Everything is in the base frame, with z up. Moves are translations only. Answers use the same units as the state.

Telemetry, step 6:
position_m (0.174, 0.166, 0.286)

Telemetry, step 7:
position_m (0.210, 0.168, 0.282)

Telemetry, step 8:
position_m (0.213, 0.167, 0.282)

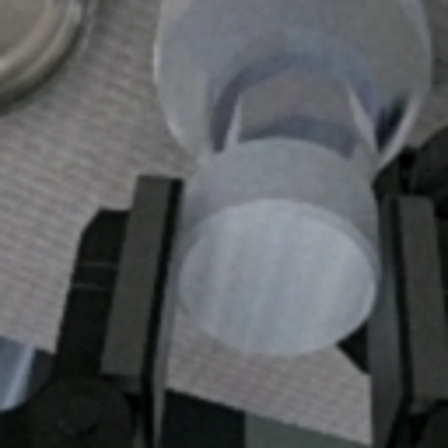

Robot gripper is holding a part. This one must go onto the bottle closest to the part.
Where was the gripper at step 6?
(0.174, 0.166, 0.286)
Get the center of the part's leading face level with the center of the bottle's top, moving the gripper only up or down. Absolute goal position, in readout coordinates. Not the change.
(0.213, 0.167, 0.272)
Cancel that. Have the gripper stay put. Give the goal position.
(0.213, 0.167, 0.282)
